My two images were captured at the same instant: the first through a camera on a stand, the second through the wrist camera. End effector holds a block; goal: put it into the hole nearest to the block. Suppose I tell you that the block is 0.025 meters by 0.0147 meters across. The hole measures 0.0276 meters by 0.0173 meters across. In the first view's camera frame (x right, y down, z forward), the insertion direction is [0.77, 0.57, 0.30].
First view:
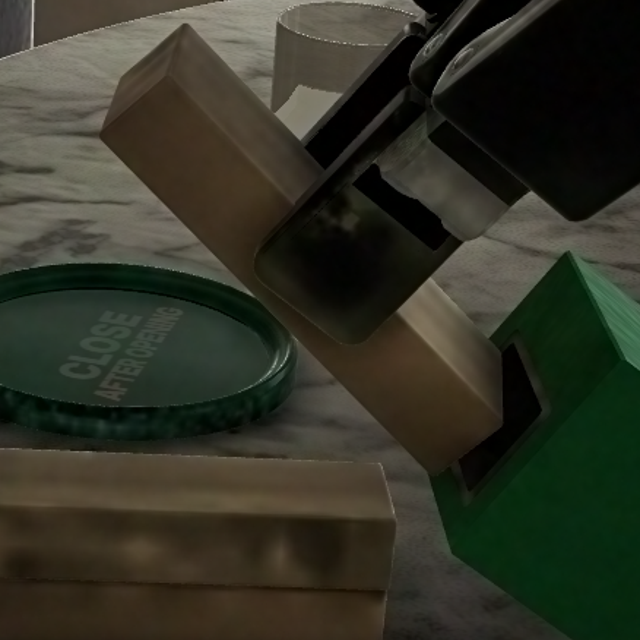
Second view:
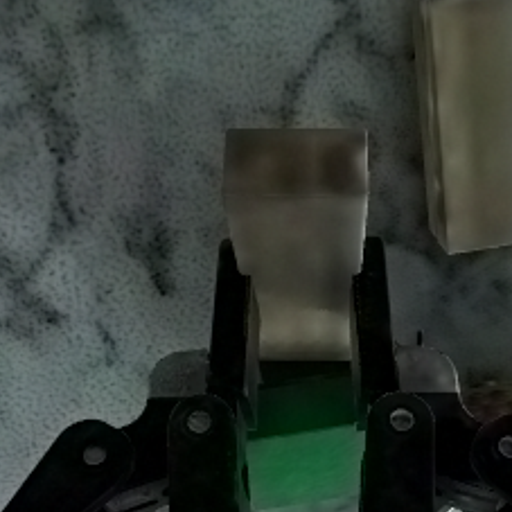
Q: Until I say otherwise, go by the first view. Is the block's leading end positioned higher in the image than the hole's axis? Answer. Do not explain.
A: No
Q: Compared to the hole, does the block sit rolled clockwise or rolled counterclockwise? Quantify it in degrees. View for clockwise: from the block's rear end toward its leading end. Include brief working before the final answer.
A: Across its leading end, its midline runs from [434, 441] to [504, 388]
Matched to the hole, that would run from [434, 444] to [504, 385]
So it's rolled about 8° clockwise
Answer: 8 deg clockwise
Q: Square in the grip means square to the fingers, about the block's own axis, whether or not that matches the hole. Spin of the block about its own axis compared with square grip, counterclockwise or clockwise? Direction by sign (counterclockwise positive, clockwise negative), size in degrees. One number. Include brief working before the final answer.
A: Across its leading end, its midline runs from [434, 441] to [504, 388]
Square in the fingers, that would run from [434, 442] to [504, 387]
So it's rolled about 1° clockwise
Answer: -1
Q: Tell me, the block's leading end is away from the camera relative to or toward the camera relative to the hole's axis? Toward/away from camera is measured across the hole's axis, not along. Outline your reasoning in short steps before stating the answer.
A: The first view: leading end at [469, 415], hole at [491, 415]
The second view: leading end at [306, 336], hole at [299, 349]
Let g be the gap along the axis, d the offset away from the first view's camera, and s the offset downward in the first view
s ≈ 2.1 mm
In the first view it looks 2.8 mm out along the axis: 0.92 g + 0.38 d = 2.8
In the second view it looks 2.4 mm across the axis (right is positive): 0.98 d - 0.19 s = 2.4
Solving: g = 1.9 mm, d = 2.9 mm
Answer: Away
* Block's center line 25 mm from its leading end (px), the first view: [364, 307]
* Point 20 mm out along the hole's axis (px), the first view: [395, 344]
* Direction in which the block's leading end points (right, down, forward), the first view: [0.67, 0.69, 0.28]
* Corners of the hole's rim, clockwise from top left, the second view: [246, 330], [345, 315], [355, 369], [252, 385]
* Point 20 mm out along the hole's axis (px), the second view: [291, 308]
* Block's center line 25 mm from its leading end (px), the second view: [303, 293]
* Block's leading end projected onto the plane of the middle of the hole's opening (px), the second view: [306, 339]
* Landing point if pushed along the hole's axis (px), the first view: [478, 421]
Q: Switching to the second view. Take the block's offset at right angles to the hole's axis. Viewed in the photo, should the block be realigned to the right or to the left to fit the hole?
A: Left
